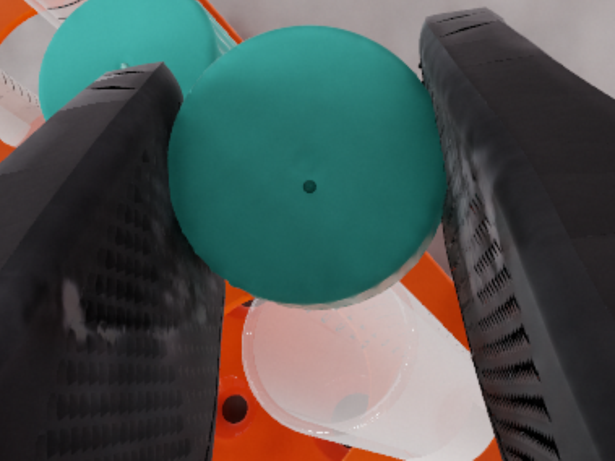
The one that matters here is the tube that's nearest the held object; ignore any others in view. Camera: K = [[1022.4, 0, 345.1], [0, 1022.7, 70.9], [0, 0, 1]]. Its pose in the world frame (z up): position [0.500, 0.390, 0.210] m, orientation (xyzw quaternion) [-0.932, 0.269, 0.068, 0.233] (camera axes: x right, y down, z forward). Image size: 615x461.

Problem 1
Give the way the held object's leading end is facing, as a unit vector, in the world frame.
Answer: [-0.07, 0.25, -0.97]
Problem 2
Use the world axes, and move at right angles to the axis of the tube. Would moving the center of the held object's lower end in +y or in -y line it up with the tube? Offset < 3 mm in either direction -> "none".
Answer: -y
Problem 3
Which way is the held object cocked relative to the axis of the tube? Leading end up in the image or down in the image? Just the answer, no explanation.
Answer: up
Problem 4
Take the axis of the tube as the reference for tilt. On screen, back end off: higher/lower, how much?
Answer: Lower, 11°
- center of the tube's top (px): (327, 339)
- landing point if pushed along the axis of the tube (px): (357, 221)
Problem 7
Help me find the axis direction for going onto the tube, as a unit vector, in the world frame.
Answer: [0.00, 0.00, -1.00]
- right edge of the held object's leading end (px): (447, 170)
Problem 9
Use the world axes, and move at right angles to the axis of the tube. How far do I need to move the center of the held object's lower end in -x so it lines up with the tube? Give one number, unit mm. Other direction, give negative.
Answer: 7.8
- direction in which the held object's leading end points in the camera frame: [0.07, 0.23, 0.97]
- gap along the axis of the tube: 13.3 mm
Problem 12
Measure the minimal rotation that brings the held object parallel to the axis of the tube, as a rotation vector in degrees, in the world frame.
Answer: [-15, -4, 0]
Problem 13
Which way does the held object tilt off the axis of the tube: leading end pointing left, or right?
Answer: left
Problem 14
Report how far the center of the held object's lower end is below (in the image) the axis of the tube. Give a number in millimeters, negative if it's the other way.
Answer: -10.9
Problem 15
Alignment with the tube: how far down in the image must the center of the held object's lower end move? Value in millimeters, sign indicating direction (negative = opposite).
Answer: 10.9
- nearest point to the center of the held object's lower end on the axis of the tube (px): (282, 311)
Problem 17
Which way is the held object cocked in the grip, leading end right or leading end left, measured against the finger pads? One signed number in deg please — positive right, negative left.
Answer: -1
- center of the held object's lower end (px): (318, 178)
